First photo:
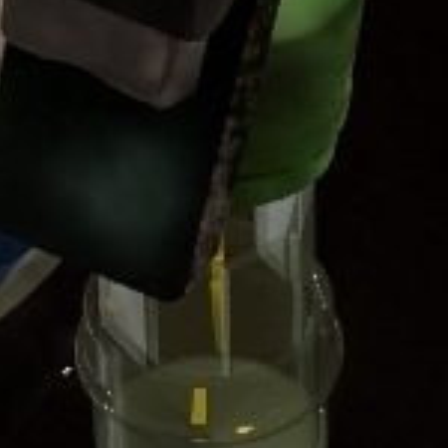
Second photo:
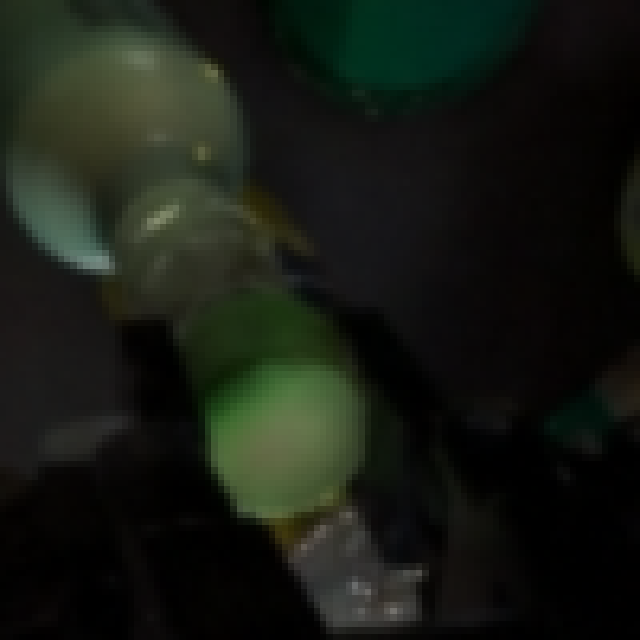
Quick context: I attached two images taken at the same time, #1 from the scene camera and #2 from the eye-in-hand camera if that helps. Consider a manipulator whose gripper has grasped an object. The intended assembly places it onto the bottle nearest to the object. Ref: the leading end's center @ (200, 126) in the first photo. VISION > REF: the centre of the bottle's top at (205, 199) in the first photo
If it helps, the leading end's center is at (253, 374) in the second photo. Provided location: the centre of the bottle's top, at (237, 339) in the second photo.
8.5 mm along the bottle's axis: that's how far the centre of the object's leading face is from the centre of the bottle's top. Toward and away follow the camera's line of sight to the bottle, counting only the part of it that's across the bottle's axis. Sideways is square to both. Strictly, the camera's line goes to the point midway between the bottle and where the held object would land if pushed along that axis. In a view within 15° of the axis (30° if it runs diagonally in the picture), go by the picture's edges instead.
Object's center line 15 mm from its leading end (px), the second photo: (276, 427)
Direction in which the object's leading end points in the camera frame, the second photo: [-0.04, -0.43, 0.90]
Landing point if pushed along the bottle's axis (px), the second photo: (234, 342)
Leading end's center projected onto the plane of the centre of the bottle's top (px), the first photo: (202, 195)
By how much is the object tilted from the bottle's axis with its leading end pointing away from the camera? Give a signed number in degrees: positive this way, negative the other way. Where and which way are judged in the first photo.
-4
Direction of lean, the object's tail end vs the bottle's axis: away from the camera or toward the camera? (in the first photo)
Away
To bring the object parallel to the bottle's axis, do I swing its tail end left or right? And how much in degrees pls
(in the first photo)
Left, 9°
